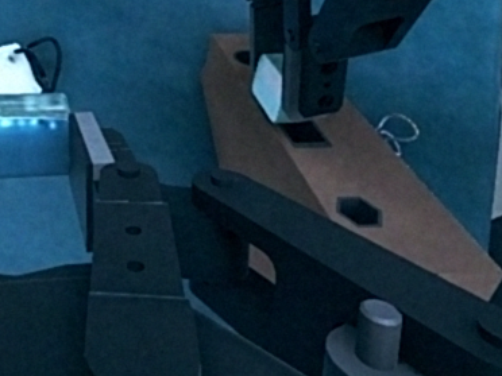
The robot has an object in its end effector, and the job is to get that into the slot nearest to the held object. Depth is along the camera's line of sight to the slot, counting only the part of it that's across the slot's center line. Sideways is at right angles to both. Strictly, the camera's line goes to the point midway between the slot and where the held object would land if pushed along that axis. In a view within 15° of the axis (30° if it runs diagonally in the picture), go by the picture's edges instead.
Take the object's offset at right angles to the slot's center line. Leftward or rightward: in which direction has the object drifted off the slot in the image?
Leftward
